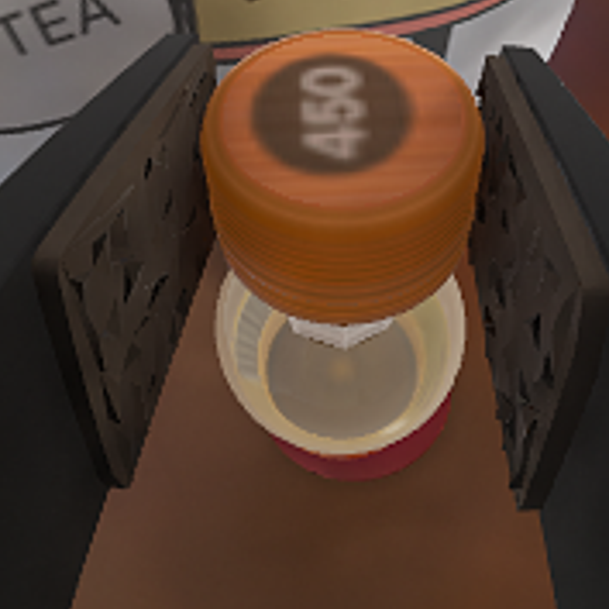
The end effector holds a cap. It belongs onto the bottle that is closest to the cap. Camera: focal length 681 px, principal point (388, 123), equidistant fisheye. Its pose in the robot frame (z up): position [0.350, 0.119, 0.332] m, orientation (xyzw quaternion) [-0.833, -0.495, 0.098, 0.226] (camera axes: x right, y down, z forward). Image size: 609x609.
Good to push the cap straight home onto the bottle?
Not yet. Tilt the cap's top 16° toward the viewer, pivoting on its bottom. Move the cap 5.0 mm away from the viewer. Then slide it straight on.
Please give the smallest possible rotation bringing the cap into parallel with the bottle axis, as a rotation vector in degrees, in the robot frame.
[7, 14, 0]
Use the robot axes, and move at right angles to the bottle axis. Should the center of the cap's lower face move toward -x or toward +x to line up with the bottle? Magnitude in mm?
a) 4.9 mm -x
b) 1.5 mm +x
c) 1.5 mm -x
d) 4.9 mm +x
a
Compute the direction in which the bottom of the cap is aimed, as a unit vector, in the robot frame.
[0.24, -0.12, -0.96]
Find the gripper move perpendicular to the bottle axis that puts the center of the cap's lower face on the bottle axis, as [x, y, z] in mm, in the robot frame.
[-4.9, 1.5, 0.0]
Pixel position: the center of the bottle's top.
(338, 264)
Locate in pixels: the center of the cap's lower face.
(343, 215)
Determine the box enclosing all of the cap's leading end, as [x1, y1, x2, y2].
[219, 124, 467, 327]
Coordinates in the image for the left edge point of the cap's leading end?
(219, 215)
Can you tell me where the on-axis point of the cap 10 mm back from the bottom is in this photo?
(342, 164)
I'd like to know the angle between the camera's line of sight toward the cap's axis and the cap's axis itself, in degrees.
36°
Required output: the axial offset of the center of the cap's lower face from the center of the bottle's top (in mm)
38.9 mm
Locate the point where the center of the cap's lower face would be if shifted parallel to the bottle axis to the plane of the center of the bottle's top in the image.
(343, 290)
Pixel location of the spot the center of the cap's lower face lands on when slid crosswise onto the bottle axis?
(336, 178)
